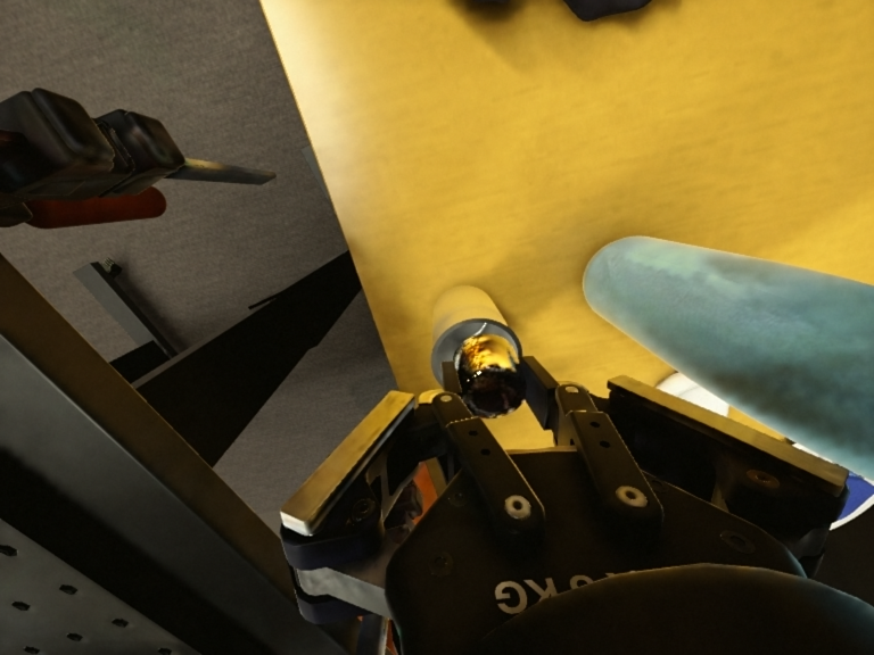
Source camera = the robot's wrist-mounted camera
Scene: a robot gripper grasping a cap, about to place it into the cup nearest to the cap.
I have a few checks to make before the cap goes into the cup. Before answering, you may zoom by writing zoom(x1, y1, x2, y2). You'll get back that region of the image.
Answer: zoom(380, 260, 540, 420)
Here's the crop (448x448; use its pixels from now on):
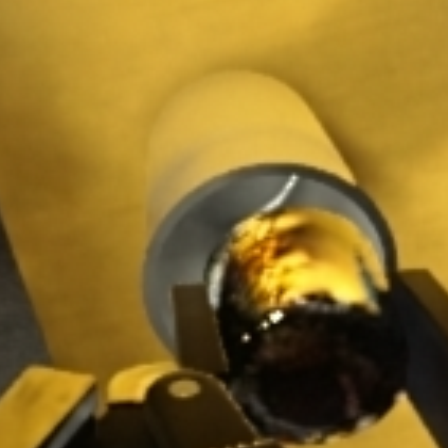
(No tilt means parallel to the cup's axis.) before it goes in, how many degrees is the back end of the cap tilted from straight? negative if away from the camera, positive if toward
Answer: -8°
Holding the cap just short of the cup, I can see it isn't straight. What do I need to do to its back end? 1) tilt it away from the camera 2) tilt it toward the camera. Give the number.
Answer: 2
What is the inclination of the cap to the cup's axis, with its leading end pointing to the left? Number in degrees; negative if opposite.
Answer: -3
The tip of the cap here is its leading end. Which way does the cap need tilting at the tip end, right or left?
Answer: Left
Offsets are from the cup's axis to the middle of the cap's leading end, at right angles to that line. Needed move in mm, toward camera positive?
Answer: -3.5 mm
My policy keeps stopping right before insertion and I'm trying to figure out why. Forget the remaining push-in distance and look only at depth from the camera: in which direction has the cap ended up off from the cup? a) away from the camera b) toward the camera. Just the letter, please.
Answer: b
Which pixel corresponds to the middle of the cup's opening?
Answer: [269, 280]
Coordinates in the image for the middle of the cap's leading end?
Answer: [289, 278]
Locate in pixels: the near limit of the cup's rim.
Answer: [237, 178]
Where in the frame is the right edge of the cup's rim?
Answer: [381, 247]
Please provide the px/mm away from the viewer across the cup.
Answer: 3.9
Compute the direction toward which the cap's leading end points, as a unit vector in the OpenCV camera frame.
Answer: [-0.01, -0.53, 0.85]
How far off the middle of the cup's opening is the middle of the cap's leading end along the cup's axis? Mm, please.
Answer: 7.7 mm
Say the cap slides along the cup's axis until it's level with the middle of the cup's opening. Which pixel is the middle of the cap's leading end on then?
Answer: [284, 261]
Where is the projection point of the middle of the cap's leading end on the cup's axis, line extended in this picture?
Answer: [274, 297]
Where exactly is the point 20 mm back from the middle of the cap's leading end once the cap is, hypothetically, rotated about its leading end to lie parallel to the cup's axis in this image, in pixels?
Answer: [306, 329]
